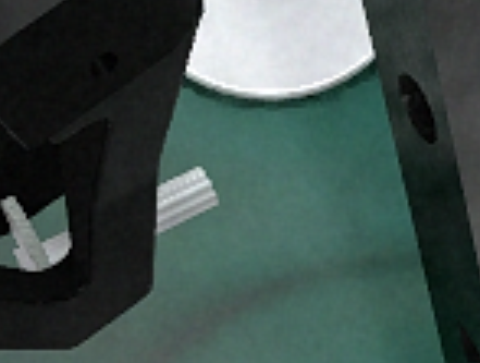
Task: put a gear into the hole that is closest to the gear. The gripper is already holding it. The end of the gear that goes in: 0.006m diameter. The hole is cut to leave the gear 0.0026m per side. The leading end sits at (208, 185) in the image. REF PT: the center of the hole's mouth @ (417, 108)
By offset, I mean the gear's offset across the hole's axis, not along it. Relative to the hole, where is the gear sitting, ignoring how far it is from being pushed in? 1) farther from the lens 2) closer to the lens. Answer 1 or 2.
1
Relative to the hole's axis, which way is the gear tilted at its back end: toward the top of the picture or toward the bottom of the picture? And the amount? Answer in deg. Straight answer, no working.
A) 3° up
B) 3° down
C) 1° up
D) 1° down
B
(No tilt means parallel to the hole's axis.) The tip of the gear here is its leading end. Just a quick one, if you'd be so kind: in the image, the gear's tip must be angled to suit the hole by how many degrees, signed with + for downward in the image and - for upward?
+3°
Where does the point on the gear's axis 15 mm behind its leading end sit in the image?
(110, 233)
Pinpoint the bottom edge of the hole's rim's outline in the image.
(433, 144)
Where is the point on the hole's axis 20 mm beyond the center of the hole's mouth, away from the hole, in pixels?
(293, 162)
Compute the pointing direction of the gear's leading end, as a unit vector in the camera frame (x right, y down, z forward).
[0.84, -0.43, 0.33]
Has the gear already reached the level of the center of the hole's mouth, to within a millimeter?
no
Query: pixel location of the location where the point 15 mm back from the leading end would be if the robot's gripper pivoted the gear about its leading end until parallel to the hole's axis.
(108, 228)
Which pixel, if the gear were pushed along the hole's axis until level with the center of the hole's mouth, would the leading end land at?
(407, 99)
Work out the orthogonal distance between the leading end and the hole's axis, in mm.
3
